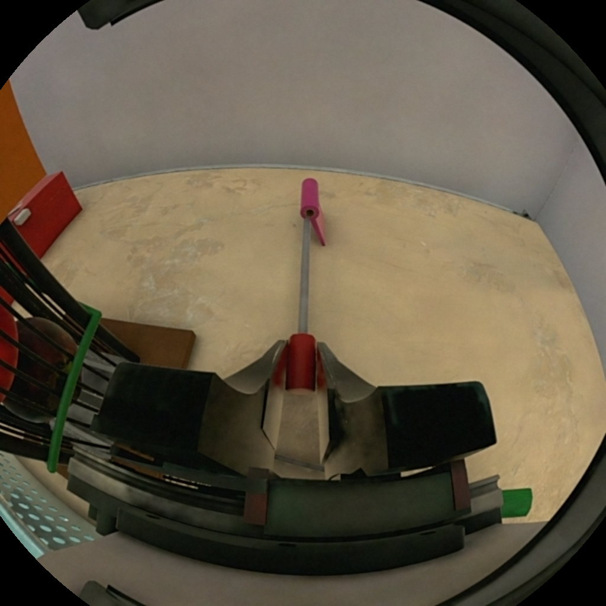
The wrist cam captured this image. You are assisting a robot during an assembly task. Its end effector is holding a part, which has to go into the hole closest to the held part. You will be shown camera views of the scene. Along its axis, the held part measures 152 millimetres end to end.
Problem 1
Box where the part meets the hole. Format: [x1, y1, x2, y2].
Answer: [250, 160, 350, 260]
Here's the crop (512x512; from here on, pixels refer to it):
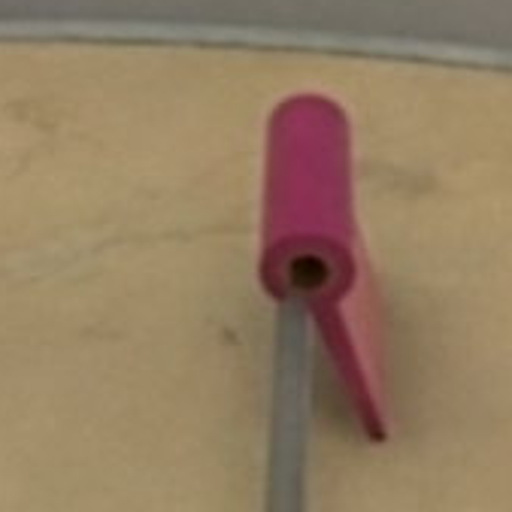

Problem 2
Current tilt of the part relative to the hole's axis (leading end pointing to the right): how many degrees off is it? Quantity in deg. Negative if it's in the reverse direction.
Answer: 0.6
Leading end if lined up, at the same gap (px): [307, 277]
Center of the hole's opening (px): [307, 272]

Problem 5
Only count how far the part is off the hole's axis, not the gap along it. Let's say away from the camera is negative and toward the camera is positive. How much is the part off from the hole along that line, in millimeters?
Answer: -4.0 mm

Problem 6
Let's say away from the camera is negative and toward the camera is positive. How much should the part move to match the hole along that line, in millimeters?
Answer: +4.0 mm
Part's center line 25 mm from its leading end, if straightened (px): [291, 386]
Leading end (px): [293, 295]
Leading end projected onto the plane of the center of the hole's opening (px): [293, 290]
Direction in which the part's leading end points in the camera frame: [0.03, -0.83, 0.55]
